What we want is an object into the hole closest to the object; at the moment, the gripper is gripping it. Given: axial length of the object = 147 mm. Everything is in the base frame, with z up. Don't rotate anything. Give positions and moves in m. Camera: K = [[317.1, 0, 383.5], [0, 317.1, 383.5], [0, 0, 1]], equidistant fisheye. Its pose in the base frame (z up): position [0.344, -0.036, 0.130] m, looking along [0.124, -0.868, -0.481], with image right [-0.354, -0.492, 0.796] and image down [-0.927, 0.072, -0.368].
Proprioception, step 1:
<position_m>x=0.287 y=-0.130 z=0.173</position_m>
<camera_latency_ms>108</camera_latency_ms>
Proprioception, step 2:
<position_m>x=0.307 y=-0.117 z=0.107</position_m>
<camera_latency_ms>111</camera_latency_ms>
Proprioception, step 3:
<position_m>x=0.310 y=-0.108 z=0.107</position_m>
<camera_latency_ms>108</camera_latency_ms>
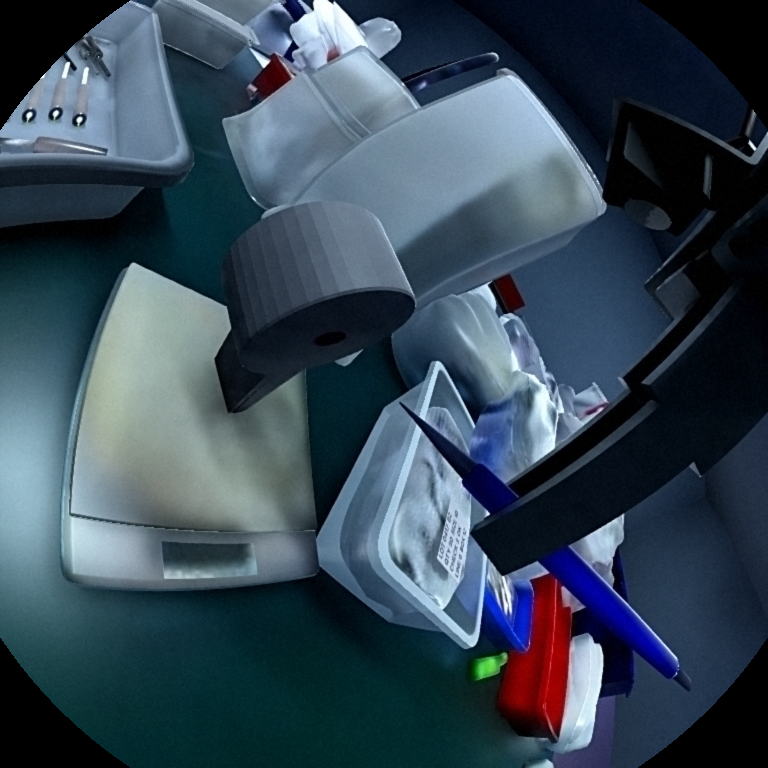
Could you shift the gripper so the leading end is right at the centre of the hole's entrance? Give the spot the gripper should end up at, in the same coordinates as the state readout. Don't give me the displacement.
x=0.331 y=-0.099 z=0.100
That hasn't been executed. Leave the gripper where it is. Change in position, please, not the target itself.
x=0.000 y=0.000 z=0.000
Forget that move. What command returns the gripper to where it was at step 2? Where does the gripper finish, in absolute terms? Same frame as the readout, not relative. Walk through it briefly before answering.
Now at x=0.310 y=-0.108 z=0.107
Move by x=-0.003 y=-0.009 z=0.000
x: 0.310 - 0.003 = 0.307
y: -0.108 - 0.009 = -0.117
z: 0.107 + 0.000 = 0.107
So: x=0.307 y=-0.117 z=0.107
